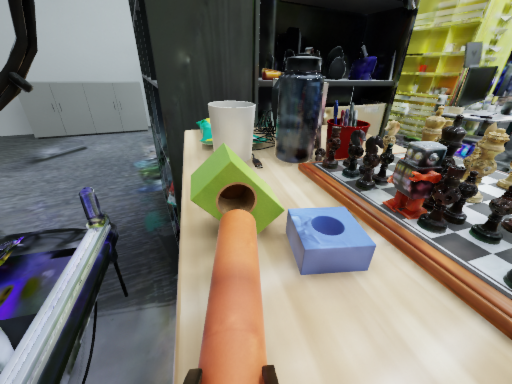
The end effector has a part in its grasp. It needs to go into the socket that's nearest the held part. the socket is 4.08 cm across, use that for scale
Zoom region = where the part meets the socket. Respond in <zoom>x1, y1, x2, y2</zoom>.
<zoom>170, 170, 370, 370</zoom>
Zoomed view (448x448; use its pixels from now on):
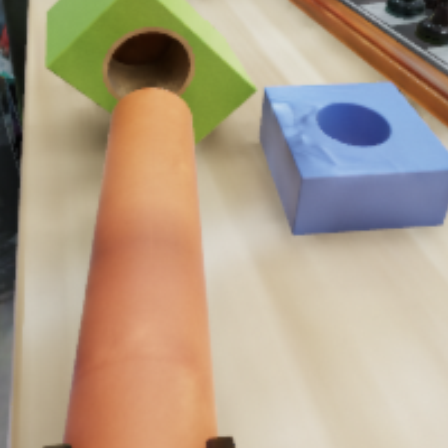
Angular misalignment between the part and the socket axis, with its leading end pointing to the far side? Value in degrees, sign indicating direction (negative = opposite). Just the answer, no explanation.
3
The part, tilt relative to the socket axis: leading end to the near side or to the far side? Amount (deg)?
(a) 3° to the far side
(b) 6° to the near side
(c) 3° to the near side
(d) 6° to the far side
a
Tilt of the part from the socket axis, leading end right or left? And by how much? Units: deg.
Right, 10°
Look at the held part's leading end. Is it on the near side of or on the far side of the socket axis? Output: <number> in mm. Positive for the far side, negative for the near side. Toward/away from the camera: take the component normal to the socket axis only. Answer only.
10.8
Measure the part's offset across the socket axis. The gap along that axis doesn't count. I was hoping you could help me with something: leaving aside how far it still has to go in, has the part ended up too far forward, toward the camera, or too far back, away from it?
back
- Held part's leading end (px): [151, 121]
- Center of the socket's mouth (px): [149, 69]
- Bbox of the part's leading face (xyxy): [111, 87, 192, 153]
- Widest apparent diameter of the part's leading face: 81 px
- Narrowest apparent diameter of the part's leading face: 66 px
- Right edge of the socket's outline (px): [189, 57]
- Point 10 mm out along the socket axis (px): [153, 80]
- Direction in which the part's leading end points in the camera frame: [-0.05, -0.47, 0.88]
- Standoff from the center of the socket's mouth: 26.3 mm
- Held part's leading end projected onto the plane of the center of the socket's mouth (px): [143, 90]
